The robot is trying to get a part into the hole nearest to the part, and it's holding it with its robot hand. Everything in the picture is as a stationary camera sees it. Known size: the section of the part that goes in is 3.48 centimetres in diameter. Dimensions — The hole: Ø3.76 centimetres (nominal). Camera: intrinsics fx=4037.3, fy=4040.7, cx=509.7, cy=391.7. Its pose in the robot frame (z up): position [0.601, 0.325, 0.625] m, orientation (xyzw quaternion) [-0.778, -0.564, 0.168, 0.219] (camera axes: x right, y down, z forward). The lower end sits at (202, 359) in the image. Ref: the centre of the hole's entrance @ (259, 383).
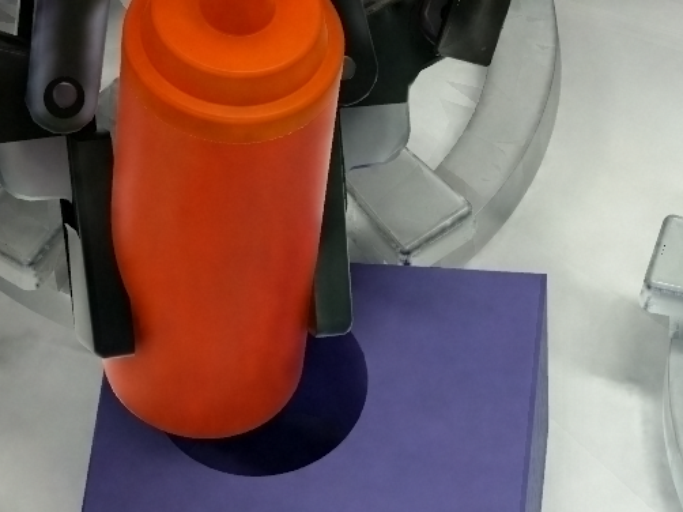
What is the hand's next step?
Swing the part's back end 8° to the left and 2° toward the viewer, pivoting on its lower end. Move the part 9.3 mm to the right and 4.7 mm toward the viewer. Then slide it straight in.

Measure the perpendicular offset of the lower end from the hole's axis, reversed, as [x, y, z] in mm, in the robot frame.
[6.1, 8.4, 0.0]

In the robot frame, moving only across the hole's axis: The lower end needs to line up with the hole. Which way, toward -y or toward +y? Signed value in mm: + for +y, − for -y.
8.4

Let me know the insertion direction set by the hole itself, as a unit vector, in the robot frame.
[0.00, 0.00, -1.00]
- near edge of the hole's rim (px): (272, 475)
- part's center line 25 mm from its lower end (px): (210, 272)
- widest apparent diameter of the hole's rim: 217 px
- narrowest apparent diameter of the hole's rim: 183 px
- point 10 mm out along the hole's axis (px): (255, 351)
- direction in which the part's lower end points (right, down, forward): [-0.12, 0.58, 0.81]
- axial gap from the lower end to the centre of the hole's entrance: 2.5 mm
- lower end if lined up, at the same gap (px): (258, 375)
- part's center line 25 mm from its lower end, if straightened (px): (190, 279)
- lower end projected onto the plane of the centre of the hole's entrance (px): (203, 367)
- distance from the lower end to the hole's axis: 10.4 mm
